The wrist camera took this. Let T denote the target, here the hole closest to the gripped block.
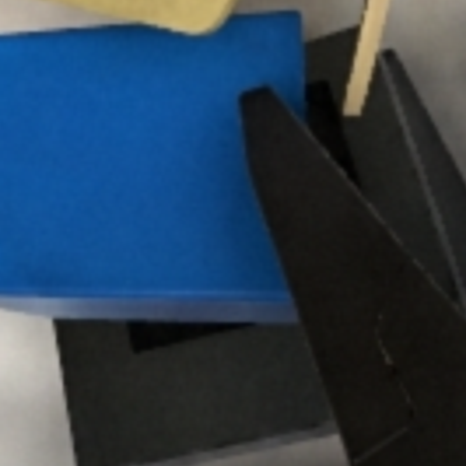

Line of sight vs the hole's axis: 19°

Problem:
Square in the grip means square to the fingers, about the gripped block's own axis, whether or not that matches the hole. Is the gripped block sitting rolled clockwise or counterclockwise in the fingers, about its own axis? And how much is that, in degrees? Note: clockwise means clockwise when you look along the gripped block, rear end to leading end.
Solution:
Clockwise, 15°
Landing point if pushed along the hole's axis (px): (217, 230)

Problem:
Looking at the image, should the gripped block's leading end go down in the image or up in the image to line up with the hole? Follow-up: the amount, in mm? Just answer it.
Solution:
Up, 2.3 mm
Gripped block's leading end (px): (169, 199)
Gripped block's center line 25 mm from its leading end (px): (111, 160)
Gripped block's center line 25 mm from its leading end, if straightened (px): (105, 157)

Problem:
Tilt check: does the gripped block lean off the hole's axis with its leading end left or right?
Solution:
Left

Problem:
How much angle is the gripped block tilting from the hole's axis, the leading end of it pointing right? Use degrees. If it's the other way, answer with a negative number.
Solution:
-2

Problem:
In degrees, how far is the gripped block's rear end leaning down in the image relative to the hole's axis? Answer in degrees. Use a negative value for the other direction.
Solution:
1

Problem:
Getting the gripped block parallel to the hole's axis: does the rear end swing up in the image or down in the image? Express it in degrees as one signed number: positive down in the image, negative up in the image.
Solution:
-1
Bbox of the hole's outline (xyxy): [93, 78, 393, 354]
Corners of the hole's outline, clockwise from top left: (93, 150), (326, 78), (393, 289), (132, 354)
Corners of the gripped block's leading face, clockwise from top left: (58, 93), (294, 79), (302, 324), (45, 318)

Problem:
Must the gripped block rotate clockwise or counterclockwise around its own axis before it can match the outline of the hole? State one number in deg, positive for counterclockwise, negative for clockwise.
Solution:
14

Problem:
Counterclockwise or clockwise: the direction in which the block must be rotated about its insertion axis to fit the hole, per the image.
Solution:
counterclockwise
